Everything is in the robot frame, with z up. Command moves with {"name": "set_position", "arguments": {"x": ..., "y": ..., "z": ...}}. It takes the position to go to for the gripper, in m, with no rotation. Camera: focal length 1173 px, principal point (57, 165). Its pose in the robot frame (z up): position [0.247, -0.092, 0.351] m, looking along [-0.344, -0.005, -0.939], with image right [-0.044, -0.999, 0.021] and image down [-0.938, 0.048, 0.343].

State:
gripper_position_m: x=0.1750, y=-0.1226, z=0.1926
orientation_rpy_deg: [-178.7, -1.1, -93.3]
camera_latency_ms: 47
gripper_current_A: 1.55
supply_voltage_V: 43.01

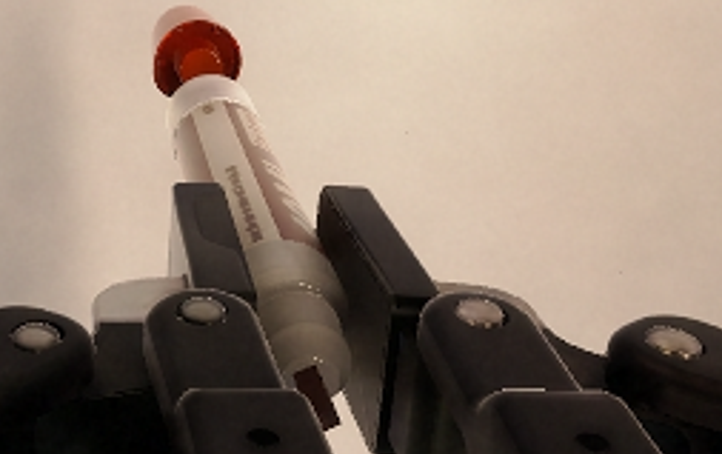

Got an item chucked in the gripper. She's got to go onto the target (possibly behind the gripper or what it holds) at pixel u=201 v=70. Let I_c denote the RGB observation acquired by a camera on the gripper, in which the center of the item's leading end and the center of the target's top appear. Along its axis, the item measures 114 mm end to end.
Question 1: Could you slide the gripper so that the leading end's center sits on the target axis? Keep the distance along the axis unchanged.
{"name": "set_position", "arguments": {"x": 0.1843, "y": -0.1212, "z": 0.1926}}
